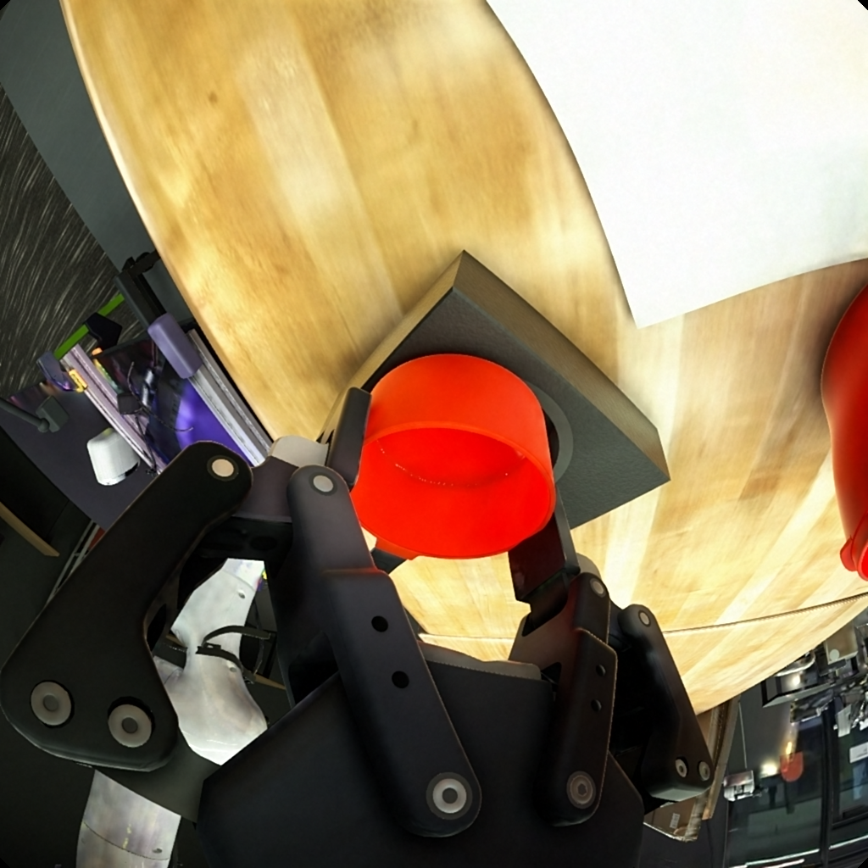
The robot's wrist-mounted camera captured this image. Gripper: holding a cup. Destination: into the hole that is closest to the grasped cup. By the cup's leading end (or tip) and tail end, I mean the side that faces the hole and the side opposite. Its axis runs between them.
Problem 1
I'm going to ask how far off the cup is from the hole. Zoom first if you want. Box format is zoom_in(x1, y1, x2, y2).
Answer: zoom_in(250, 220, 630, 600)
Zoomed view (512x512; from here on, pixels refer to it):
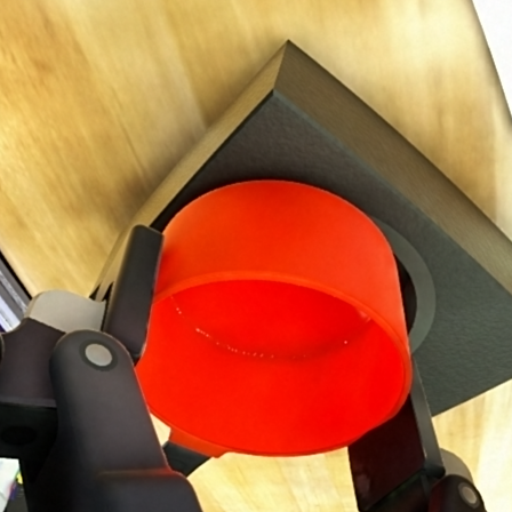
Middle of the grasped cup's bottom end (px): (275,278)
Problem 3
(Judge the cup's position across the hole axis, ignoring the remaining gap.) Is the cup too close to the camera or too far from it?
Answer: Too close
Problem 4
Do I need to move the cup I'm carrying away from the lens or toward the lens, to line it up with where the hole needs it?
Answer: I need to move it away from the lens.
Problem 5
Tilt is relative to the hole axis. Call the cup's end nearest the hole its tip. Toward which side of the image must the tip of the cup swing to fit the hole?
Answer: Right
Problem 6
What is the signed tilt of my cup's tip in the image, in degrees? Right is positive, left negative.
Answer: -3°
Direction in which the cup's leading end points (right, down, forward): [0.12, -0.68, 0.72]
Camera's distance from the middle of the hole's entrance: 15.6 cm
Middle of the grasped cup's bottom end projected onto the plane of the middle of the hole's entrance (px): (278,262)
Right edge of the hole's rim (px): (412,326)
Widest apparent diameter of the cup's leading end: 237 px
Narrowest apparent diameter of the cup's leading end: 178 px
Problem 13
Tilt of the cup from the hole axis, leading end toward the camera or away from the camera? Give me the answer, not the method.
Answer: Away
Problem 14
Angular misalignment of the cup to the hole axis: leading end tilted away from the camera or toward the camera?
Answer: Away
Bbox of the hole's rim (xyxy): [182, 213, 416, 377]
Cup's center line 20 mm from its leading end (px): (267,338)
